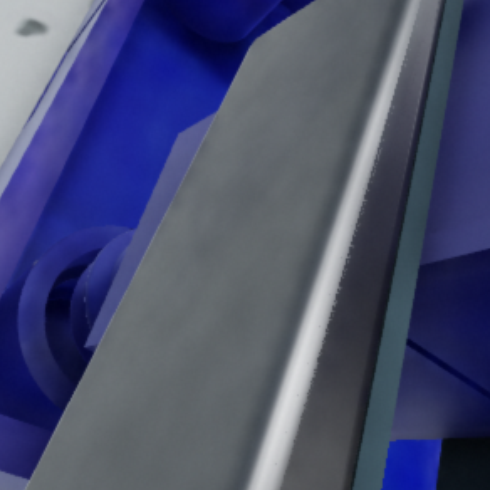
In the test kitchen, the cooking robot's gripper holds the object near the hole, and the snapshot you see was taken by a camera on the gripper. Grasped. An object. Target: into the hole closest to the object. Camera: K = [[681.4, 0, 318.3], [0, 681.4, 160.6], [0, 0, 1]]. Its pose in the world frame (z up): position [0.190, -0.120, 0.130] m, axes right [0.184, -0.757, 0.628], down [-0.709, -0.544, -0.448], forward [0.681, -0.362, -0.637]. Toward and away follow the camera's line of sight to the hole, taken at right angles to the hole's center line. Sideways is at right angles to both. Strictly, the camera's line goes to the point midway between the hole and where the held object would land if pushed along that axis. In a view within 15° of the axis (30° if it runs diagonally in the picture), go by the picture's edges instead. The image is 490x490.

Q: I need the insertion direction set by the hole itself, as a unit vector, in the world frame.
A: [0.00, 0.00, -1.00]
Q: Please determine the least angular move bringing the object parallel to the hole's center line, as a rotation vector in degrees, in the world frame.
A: [-7, 7, 0]
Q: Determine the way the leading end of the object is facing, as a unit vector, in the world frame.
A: [0.12, 0.12, -0.99]
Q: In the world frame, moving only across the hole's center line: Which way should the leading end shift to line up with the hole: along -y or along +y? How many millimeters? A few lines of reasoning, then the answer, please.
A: Move down in the image ≈ 0.2 mm, along [-0.51, -0.86, 0.00]
Move farther from the camera ≈ 0.3 mm, along [0.86, -0.51, 0.00]
y: 0.2 × -0.86 + 0.3 × -0.51 = -0.3 mm
Answer: 0.3 mm -y
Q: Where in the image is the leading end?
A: x=131, y=315
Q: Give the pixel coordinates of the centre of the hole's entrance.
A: x=124, y=321
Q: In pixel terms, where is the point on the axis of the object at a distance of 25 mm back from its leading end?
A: x=228, y=287
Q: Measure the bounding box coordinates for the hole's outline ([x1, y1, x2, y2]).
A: [44, 247, 194, 403]
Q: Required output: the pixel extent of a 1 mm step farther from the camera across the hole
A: 5.8
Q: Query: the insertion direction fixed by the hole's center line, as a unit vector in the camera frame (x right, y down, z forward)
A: [-0.63, 0.45, 0.64]
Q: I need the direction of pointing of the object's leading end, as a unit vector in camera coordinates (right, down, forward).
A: [-0.69, 0.29, 0.67]
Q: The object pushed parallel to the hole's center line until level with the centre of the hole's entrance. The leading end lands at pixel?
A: x=122, y=321
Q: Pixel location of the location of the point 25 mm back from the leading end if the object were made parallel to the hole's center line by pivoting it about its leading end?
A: x=218, y=256
